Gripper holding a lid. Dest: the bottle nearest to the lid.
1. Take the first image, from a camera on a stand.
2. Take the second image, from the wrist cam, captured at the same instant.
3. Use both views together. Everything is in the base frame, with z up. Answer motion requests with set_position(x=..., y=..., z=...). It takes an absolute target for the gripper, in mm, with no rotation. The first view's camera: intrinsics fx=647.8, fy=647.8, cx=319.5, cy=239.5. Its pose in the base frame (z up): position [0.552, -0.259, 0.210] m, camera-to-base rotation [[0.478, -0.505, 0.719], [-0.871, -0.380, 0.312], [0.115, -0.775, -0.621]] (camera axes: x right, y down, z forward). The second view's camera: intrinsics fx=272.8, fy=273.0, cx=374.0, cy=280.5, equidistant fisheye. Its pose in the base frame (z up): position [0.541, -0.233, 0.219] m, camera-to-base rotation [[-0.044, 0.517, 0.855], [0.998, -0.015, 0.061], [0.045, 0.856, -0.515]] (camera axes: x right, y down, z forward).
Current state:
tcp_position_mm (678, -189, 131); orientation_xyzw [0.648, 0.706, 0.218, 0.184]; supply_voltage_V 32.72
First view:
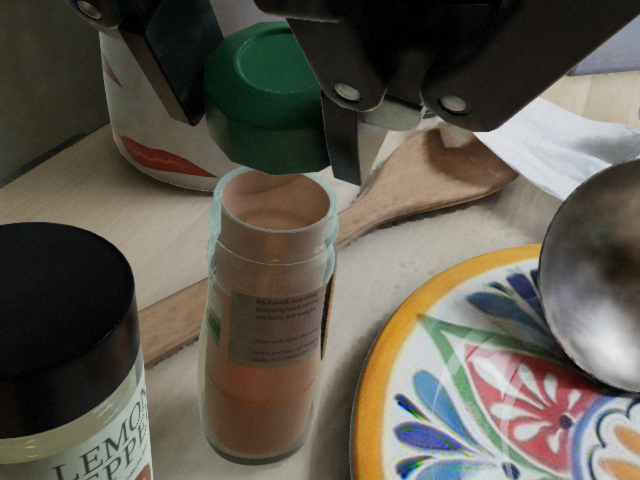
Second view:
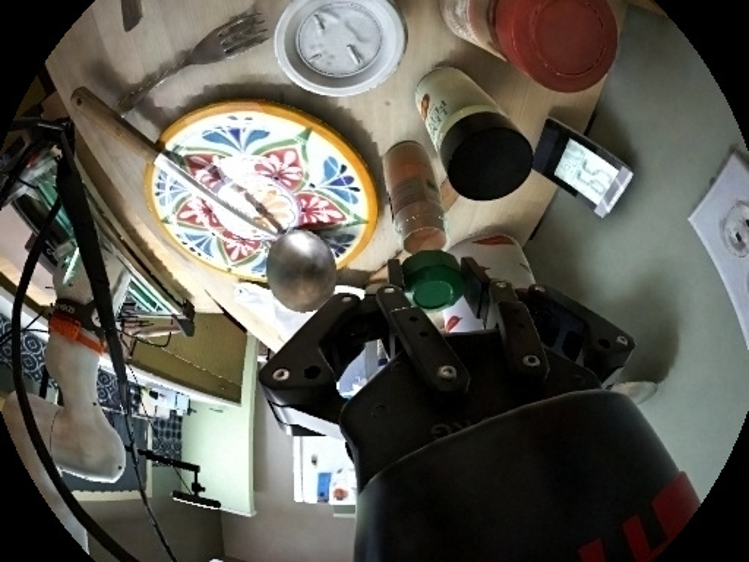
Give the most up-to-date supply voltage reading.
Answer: 32.72 V
